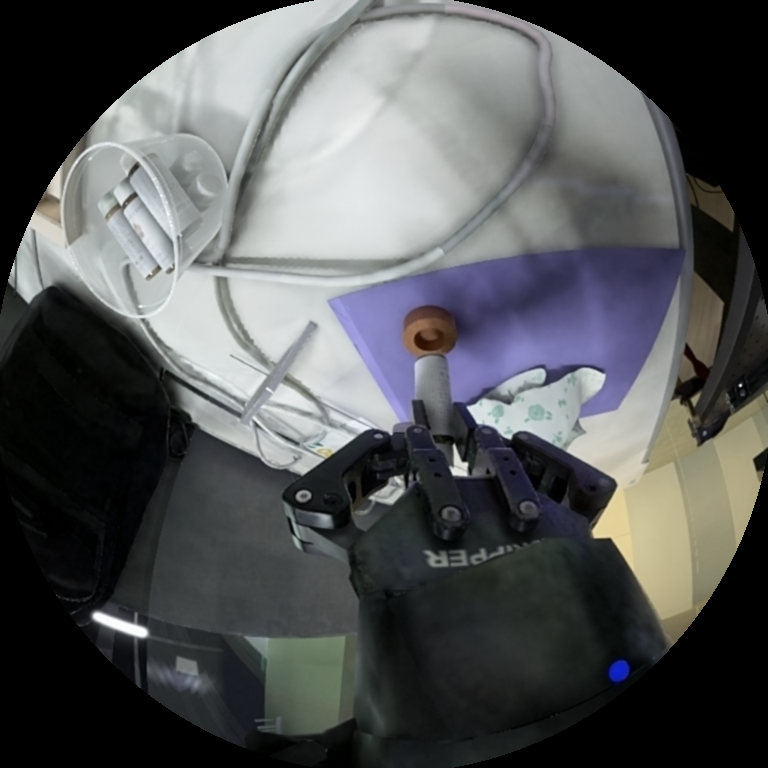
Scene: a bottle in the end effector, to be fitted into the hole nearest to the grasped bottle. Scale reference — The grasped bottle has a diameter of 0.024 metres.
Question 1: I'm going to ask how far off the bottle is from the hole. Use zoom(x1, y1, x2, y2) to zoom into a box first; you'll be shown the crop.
zoom(290, 280, 500, 490)
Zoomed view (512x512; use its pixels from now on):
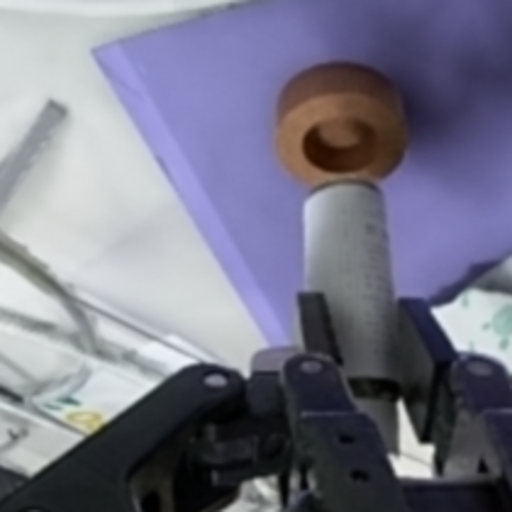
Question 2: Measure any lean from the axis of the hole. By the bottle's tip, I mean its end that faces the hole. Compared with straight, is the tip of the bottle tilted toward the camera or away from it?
The tip is tilted 9° toward the camera.
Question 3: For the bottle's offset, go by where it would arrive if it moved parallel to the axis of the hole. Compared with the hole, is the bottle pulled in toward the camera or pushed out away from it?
Pulled in
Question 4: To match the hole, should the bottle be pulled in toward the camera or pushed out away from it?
Pushed out
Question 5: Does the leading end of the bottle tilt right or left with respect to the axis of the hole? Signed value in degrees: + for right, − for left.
-1
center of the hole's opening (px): (341, 146)
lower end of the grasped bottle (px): (344, 197)
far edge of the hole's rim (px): (343, 174)
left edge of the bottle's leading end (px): (304, 200)
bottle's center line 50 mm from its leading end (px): (354, 362)
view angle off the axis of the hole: 43 degrees
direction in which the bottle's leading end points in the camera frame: [0.03, -0.88, 0.48]
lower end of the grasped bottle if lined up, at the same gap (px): (344, 202)
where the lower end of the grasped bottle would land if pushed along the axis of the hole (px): (341, 141)
